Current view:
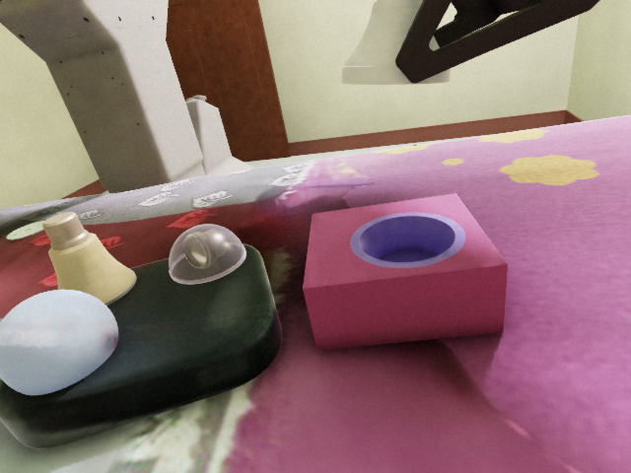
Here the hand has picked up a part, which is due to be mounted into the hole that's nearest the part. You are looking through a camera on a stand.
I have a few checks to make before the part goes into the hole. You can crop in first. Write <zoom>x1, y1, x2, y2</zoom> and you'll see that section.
<zoom>230, 0, 600, 370</zoom>
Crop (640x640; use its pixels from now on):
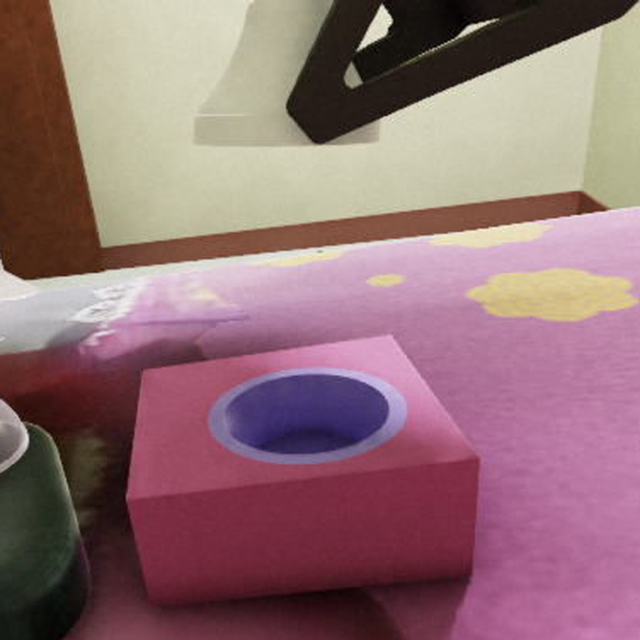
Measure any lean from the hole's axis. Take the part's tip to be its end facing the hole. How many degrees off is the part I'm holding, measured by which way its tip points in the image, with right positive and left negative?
-8°
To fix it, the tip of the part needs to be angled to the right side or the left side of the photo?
It needs to be angled to the right side.
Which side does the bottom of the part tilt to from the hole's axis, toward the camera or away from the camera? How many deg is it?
Toward, 5°
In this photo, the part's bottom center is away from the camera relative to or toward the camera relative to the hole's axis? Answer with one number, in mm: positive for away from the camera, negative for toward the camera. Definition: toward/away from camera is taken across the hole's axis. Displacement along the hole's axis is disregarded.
11.5
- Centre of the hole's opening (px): (303, 410)
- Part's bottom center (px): (283, 142)
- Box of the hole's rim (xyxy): [223, 374, 389, 454]
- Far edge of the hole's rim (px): (301, 374)
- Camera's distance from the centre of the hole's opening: 25.4 cm
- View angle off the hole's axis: 61°
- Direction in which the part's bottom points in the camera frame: [0.02, 0.91, 0.41]
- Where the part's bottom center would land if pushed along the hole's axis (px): (303, 395)
